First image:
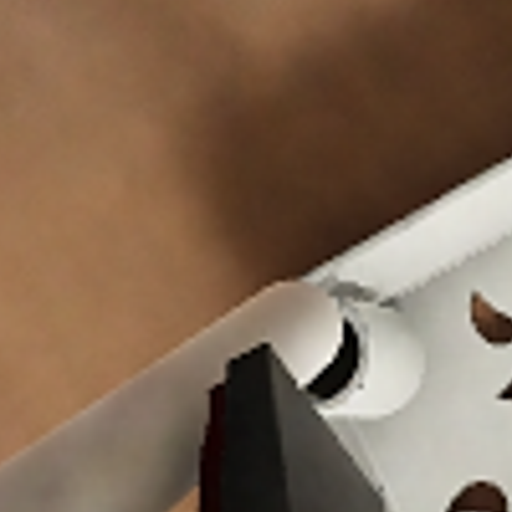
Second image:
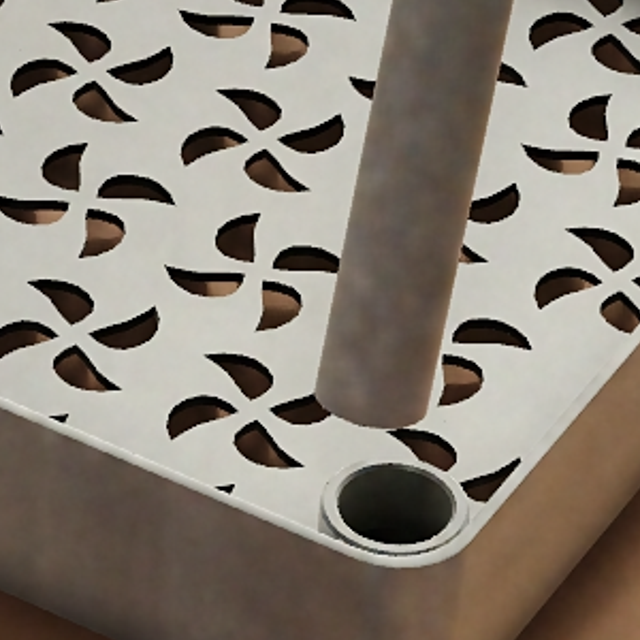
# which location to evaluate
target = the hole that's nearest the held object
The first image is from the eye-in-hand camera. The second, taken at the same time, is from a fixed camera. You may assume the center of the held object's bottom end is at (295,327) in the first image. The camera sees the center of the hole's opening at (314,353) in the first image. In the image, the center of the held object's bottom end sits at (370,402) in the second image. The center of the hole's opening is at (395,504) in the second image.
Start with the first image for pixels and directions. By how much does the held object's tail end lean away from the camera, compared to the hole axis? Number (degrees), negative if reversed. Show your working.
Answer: Leading end at (295,327)
50 mm back along its center line: (191,410)
If it were straight, that would be at (128,300)
The difference has a component of 72.2 px closer to the camera
At about 8.97 px/mm, that's 72.2 / 8.97 = 8.0 mm
Its tail end leans asin(8.0 / 50) = 9° that way, so its leading end points farther from the camera
So: -9

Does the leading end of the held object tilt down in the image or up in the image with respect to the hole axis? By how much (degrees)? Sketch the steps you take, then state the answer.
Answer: Leading end at (295,327)
50 mm back along its center line: (191,410)
If it were straight, that would be at (128,300)
The difference has a component of 99.5 px down in the image
At about 9.84 px/mm, that's 99.5 / 9.84 = 10.1 mm
Its tail end leans asin(10.1 / 50) = 12° that way, so its leading end points up in the image
So: Up, 12 degrees

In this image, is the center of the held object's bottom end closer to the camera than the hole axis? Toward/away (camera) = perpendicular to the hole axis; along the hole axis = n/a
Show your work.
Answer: The first image: leading end at (295,327), hole at (314,353)
The second image: leading end at (370,402), hole at (395,504)
Let g be the gap along the axis, d the offset away from the first image's camera, and s the offset downward in the first image
s ≈ -3.0 mm
In the first image it looks 2.7 mm out along the axis: 0.34 g + 0.94 d + 0.02 s = 2.7
In the second image it looks 10.4 mm out along the axis: 0.75 g - 0.58 d + 0.32 s = 10.4
Solving: g = 13.6 mm, d = -2.0 mm
So: Yes

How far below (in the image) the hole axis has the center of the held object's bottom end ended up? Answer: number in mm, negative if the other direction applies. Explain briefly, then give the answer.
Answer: Leading end at (295,327), hole at (314,353)
Gap along the axis ≈ 13.6 mm
Pushed straight in, it lands at (331,332)
Its miss has a component of 22.9 px up in the image
Scale that way ≈ 7.61 px/mm
Offset = 22.9 / 7.61 = 3.0 mm
So: -3.0

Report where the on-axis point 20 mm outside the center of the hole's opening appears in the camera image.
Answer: (259,346)

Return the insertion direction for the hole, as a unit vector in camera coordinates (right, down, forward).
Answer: [0.27, 0.16, 0.95]

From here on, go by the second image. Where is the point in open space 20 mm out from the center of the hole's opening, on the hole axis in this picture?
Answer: (408,361)

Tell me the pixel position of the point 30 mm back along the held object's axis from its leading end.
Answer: (422,148)

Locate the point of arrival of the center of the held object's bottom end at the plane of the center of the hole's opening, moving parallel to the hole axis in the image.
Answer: (361,499)
